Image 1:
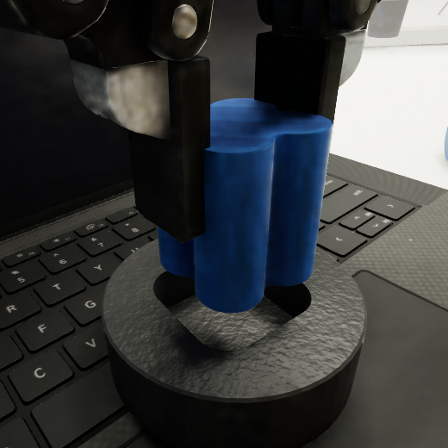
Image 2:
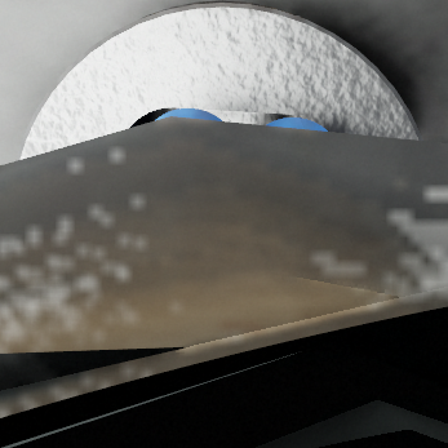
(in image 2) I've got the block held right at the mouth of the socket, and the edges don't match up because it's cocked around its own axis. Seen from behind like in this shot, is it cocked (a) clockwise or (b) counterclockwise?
a
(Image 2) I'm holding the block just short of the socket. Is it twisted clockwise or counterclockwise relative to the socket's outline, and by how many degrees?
Clockwise, 2 degrees.
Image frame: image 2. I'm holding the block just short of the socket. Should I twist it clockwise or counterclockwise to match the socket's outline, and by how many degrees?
Counterclockwise, 2 degrees.
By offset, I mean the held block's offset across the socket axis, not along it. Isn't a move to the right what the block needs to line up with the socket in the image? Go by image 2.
No
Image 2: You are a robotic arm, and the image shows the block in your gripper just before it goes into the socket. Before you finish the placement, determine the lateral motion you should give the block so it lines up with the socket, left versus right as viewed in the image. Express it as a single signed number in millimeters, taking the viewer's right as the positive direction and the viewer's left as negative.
-2 mm
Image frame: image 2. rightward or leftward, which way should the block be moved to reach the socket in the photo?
leftward
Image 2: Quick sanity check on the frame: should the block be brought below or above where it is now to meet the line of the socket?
Below
